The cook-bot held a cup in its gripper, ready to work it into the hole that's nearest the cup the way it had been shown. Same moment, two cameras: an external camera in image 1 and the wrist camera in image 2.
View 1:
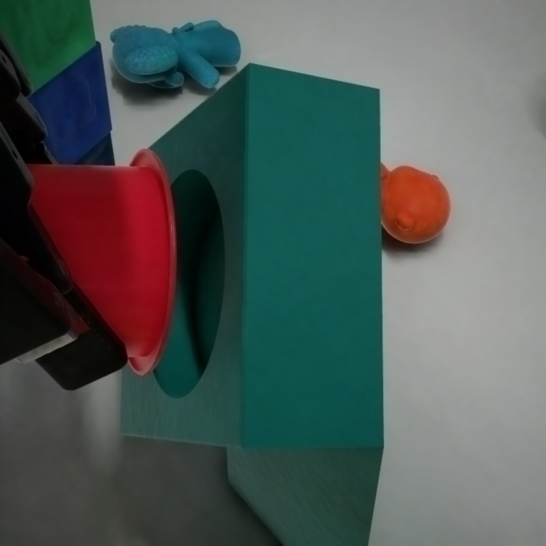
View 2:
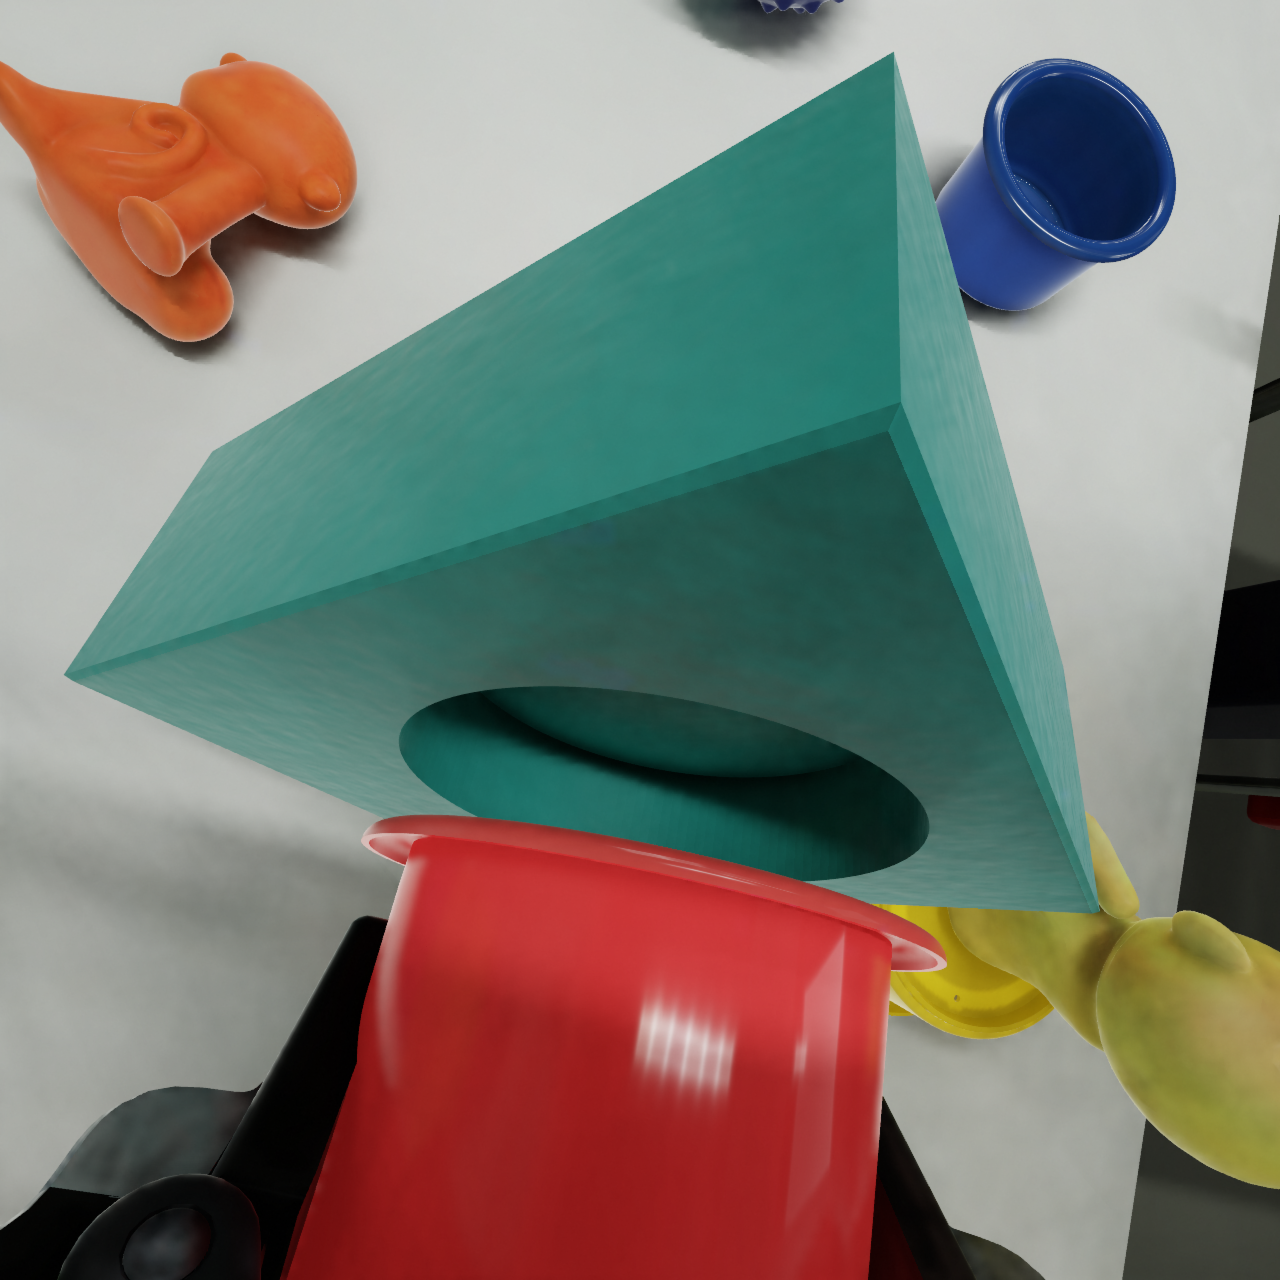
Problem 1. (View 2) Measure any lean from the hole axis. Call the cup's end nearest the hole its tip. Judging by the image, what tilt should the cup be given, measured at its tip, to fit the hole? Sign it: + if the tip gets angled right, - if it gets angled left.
-2°
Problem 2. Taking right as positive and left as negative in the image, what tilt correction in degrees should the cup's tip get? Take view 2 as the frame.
-2°
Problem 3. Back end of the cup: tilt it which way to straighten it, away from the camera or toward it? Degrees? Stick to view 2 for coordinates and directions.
Toward the camera, 5°
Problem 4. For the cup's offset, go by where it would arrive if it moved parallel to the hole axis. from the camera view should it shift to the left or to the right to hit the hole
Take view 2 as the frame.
to the left
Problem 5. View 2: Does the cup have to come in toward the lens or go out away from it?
out
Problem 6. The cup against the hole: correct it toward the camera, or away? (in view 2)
away
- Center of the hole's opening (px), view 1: [179, 283]
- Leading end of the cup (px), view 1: [148, 262]
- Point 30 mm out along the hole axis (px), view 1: [88, 276]
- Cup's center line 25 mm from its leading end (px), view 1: [67, 260]
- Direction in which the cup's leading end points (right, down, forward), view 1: [0.92, 0.01, 0.38]
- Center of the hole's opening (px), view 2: [653, 809]
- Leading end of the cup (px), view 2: [647, 888]
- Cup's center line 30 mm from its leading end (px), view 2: [594, 1170]
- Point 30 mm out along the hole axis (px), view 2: [614, 1043]
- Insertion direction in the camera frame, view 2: [0.17, -0.85, 0.51]
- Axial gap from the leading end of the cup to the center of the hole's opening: 12.5 mm
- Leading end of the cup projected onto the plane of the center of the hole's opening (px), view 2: [662, 795]
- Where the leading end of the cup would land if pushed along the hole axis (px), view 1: [185, 265]
